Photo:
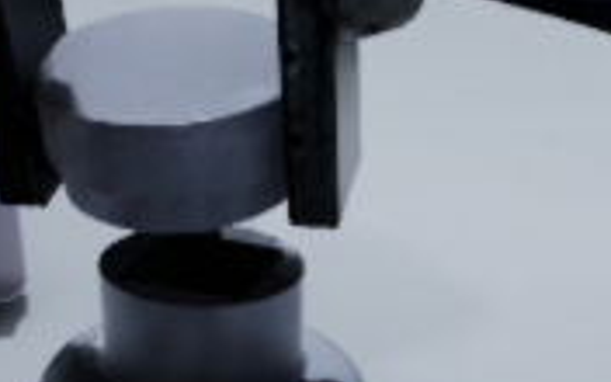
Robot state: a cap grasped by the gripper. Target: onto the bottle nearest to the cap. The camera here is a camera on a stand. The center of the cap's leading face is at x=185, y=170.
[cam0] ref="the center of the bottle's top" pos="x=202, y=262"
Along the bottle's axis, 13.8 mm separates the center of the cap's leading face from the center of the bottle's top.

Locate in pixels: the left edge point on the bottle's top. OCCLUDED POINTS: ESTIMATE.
x=97, y=261

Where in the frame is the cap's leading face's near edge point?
x=187, y=232

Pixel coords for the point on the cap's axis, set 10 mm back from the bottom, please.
x=177, y=105

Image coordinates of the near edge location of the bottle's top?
x=203, y=307

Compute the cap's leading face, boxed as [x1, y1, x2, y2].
[64, 114, 305, 233]

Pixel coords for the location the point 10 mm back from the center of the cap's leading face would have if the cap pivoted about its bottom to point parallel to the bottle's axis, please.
x=183, y=101

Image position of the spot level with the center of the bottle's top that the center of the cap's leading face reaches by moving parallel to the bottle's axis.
x=187, y=257

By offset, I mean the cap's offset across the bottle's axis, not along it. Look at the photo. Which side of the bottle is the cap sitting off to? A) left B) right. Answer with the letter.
A

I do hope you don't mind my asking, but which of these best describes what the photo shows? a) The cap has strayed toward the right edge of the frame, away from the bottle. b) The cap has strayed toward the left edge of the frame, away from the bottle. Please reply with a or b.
b

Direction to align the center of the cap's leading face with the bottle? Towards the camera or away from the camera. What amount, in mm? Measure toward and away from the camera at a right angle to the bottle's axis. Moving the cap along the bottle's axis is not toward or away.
2.0 mm towards

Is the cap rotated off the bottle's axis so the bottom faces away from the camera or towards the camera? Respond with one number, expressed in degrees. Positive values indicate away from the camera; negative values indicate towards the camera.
7.8

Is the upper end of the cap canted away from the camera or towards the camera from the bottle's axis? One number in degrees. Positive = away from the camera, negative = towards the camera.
-7.8
